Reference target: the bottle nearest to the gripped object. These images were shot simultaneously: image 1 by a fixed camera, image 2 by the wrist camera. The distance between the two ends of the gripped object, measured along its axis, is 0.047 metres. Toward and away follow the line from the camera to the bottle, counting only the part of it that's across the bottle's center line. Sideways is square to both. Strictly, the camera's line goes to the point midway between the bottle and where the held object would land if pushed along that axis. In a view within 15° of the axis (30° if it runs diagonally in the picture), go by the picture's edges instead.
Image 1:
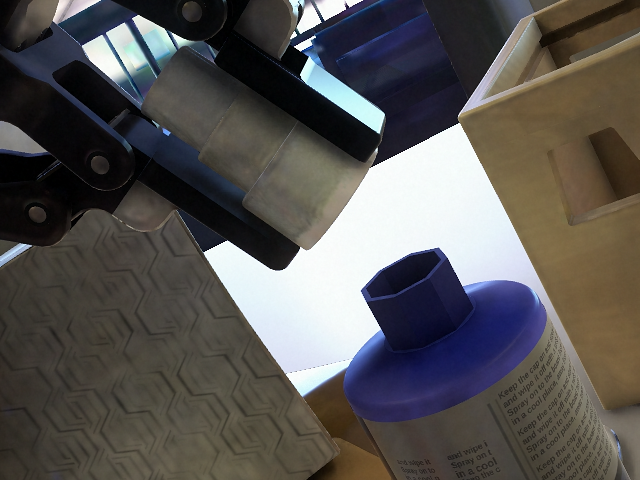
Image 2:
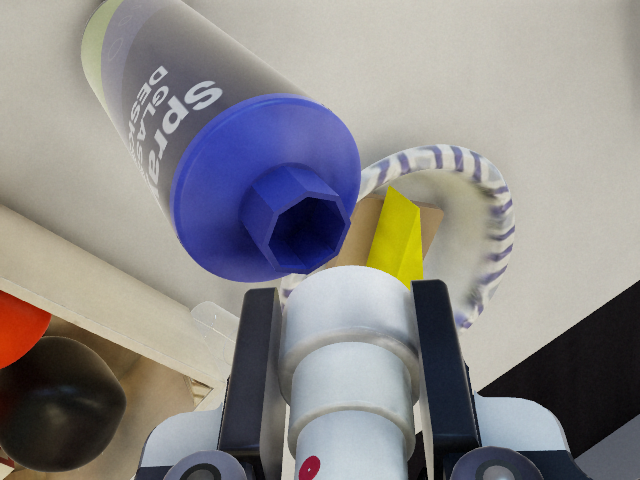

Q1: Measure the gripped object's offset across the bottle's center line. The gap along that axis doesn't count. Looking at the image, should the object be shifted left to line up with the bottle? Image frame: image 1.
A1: No

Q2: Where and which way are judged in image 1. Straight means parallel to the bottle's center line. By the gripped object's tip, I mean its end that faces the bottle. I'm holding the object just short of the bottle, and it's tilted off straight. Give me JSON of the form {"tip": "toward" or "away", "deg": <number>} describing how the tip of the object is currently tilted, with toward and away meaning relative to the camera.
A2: {"tip": "toward", "deg": 7.6}

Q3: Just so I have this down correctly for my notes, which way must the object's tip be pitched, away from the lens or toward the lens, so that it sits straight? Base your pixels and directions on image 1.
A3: Away

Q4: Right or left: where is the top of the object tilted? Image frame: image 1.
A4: left

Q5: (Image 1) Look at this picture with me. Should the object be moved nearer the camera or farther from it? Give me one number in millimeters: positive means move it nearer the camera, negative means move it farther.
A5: -5.4 mm

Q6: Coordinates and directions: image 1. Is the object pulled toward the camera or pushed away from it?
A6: pulled

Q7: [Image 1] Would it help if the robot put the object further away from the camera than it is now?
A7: Yes
